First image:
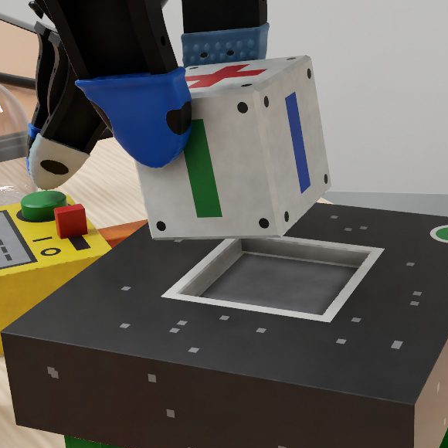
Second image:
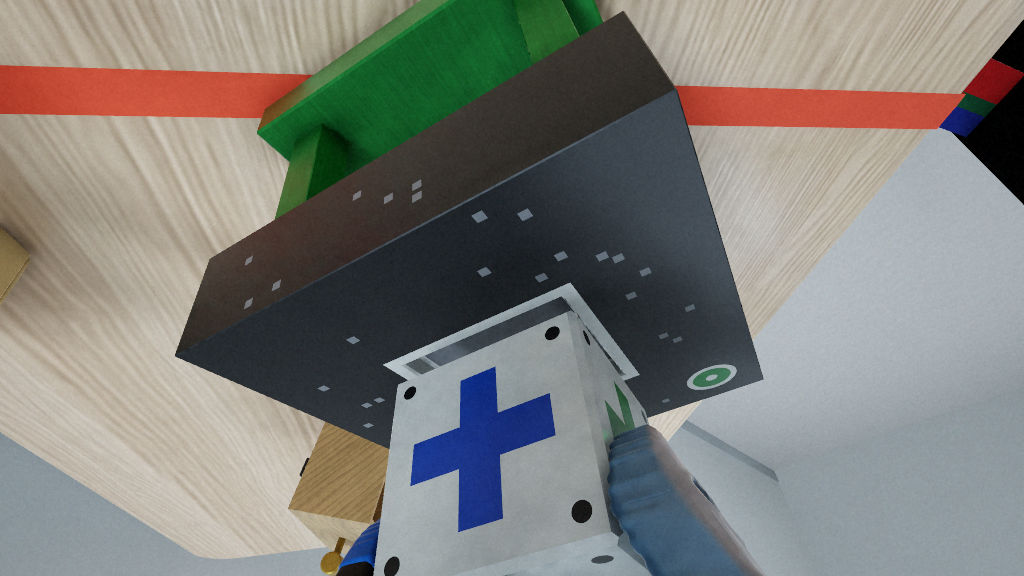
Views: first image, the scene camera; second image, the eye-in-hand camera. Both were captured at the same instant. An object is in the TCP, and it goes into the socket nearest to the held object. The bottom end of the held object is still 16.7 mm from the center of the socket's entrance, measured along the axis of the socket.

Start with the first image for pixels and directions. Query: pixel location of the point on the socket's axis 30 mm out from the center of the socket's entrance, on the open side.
x=274, y=188
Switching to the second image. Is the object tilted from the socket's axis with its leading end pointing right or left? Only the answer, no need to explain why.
right
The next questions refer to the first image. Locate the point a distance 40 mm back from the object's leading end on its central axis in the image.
x=222, y=100
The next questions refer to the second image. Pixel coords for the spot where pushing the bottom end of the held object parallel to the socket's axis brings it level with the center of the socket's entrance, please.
x=518, y=342
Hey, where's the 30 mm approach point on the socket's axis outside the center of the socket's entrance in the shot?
x=537, y=468
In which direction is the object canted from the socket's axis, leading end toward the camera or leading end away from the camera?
away
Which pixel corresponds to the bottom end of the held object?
x=527, y=396
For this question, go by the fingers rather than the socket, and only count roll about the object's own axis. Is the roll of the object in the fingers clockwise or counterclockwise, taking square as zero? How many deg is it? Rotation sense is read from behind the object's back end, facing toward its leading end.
clockwise, 1°
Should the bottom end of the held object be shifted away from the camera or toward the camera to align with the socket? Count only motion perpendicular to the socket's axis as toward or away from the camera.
away
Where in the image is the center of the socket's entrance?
x=521, y=370
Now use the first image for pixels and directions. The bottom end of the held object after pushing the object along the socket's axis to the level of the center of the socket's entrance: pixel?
x=247, y=259
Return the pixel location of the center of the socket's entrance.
x=277, y=271
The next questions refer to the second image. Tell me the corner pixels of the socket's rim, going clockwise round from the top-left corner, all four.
x=403, y=365, x=562, y=297, x=624, y=374, x=492, y=422
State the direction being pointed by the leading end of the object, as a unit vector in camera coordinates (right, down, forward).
[-0.06, -0.68, 0.73]
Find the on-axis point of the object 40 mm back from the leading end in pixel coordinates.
x=544, y=564
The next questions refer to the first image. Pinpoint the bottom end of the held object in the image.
x=244, y=214
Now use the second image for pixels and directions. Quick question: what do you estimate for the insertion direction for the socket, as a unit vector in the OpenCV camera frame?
[-0.13, -0.76, 0.64]
